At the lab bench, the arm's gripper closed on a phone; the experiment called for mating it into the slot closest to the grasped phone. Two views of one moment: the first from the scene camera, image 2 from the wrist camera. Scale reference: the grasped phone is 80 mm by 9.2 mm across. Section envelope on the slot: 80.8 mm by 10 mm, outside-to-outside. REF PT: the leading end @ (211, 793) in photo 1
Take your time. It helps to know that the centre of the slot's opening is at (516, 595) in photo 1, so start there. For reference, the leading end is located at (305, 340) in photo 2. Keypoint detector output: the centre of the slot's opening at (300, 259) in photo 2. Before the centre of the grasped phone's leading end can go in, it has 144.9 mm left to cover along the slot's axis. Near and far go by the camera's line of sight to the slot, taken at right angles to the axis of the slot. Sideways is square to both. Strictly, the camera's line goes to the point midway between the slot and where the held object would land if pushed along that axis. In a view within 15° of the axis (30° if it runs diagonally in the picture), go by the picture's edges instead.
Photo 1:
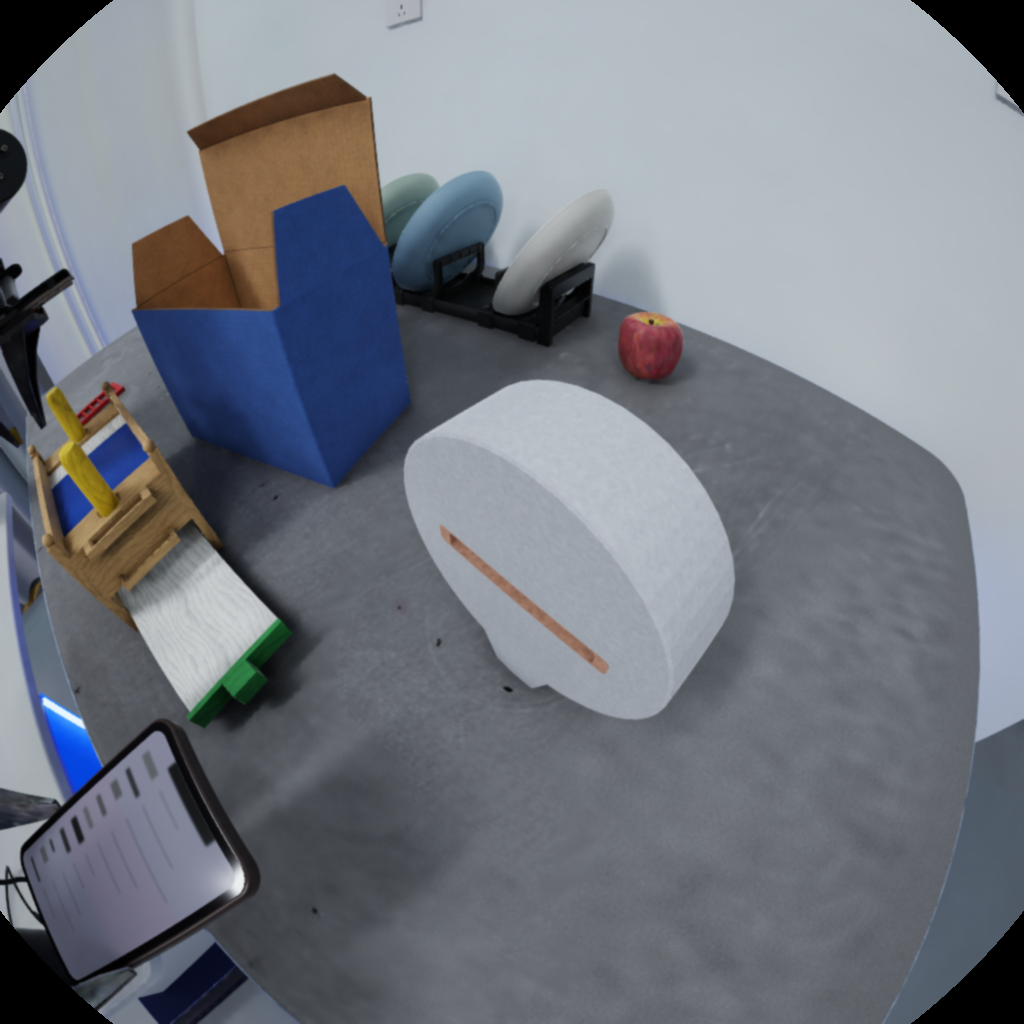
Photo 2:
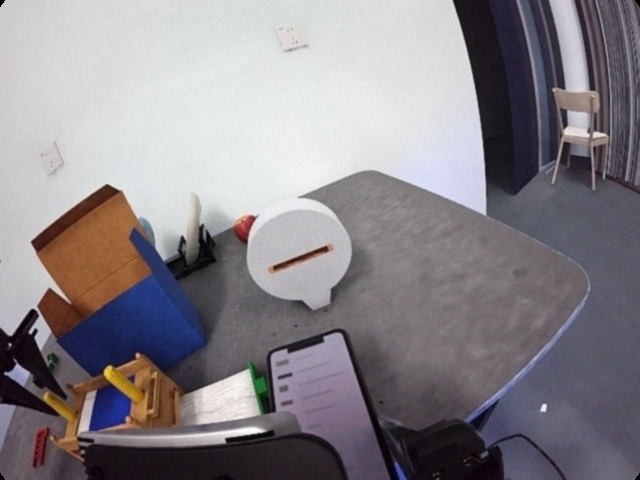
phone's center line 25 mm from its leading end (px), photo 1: (173, 823)
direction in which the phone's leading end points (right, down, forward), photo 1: [0.71, -0.59, 0.38]
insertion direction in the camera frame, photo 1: [0.70, -0.55, 0.46]
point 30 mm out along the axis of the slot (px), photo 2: (303, 271)
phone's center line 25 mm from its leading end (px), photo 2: (310, 362)
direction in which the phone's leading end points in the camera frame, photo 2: [-0.19, -0.53, 0.82]
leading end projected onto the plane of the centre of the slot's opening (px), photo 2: (289, 260)
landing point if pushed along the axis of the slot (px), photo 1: (490, 568)
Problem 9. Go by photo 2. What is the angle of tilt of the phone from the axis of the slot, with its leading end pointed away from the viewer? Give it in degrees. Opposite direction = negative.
-5
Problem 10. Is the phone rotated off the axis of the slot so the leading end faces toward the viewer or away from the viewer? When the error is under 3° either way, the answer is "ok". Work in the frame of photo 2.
toward
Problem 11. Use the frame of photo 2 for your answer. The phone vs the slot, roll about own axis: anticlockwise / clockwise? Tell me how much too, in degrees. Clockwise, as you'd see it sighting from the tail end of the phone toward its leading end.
0°
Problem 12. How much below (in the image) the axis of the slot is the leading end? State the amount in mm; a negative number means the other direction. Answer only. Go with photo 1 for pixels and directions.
-15.1
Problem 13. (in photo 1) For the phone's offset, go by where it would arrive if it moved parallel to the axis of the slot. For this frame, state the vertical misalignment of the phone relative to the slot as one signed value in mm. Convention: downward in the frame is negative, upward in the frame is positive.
+15.1 mm
